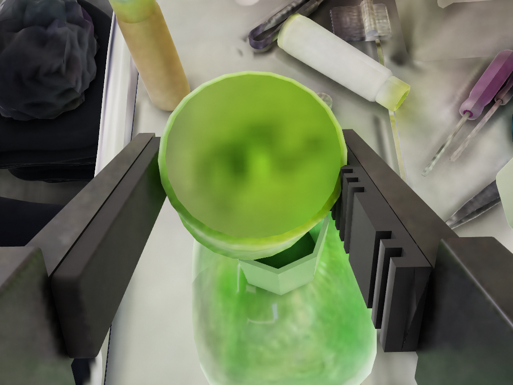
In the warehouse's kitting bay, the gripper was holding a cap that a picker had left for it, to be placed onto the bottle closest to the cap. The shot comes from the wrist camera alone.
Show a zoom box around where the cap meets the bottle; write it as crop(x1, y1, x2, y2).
crop(100, 40, 410, 350)
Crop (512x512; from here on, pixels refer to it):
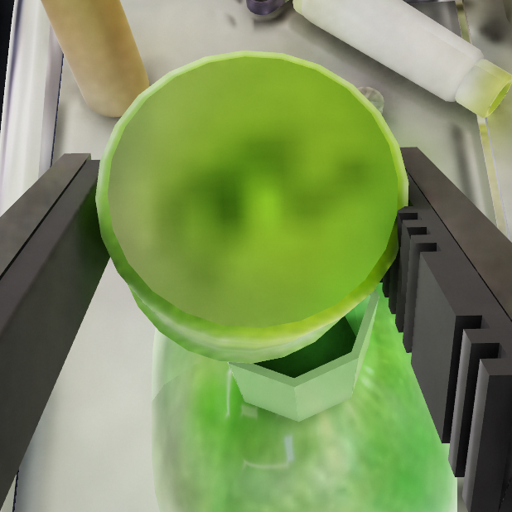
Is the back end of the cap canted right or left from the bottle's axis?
right
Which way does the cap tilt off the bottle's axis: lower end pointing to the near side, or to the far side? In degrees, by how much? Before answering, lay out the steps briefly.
If it were straight, the cap would be seen about 26° from end-on
It's seen about 13° from end-on
Its back end leans 26 - 13 = 13° to the near side, so its lower end points to the far side
Answer: far side, 13 degrees
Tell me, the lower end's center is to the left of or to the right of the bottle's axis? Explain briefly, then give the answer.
Lower end at (243, 241), bottle at (290, 299)
Gap along the axis ≈ 19.8 mm
Pushed straight on, it lands at (253, 288)
Its miss has a component of 35.5 px left
Scale that way ≈ 5.65 px/mm
Offset = 35.5 / 5.65 = 6.3 mm
Answer: left
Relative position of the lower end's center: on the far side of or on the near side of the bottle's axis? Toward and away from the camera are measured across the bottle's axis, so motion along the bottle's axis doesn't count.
far side
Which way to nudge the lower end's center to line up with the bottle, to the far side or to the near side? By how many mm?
near side, 3.1 mm
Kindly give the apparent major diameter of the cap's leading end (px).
243 px
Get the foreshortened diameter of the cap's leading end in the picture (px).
235 px
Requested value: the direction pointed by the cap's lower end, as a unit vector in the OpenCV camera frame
[0.00, 0.21, 0.98]
